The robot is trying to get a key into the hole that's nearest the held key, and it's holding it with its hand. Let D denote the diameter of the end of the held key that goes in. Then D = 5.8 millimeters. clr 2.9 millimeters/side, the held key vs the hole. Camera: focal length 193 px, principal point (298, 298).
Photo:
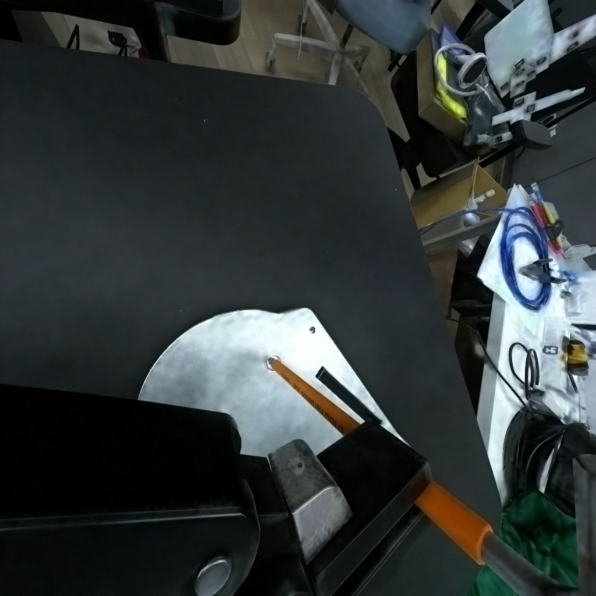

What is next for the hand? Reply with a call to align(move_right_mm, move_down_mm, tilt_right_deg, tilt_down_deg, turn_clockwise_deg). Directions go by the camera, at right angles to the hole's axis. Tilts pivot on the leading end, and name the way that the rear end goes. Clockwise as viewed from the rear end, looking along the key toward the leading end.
align(3.2, 2.9, -5, -5, 0)
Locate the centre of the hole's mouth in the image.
(273, 363)
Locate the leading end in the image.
(270, 360)
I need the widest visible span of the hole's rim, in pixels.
14
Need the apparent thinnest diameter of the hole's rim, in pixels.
13
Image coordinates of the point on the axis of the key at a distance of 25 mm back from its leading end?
(281, 369)
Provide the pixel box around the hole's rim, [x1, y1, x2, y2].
[267, 356, 280, 370]
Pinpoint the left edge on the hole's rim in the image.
(267, 363)
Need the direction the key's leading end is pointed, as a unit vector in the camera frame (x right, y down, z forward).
[-0.46, 0.00, 0.89]
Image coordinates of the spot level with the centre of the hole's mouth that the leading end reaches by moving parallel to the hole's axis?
(270, 360)
